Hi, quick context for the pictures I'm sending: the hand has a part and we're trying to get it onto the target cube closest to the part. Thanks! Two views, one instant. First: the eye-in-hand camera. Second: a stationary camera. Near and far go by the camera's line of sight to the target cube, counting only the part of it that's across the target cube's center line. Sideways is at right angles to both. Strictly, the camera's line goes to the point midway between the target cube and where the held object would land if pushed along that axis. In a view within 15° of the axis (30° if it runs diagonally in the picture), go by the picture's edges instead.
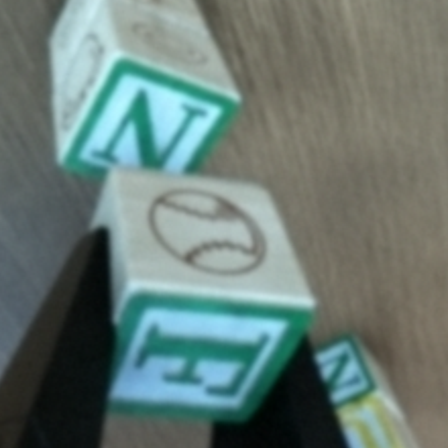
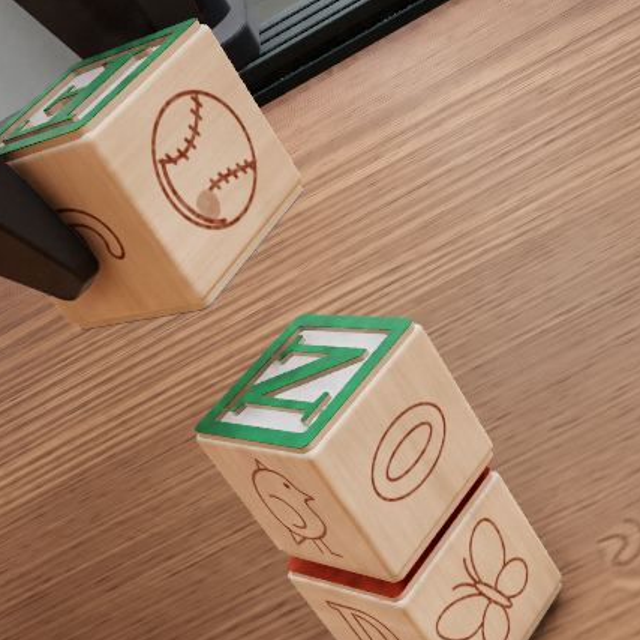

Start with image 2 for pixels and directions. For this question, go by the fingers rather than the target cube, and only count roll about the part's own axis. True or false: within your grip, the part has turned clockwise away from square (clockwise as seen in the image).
False

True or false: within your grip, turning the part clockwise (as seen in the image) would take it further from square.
False

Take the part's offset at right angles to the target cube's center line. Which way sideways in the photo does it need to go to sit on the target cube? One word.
right

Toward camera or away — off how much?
3.3 mm away from the camera.

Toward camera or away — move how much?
3.3 mm toward the camera.

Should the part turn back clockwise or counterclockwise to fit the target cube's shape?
clockwise

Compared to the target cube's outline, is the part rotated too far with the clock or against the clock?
against

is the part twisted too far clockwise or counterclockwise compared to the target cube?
counterclockwise
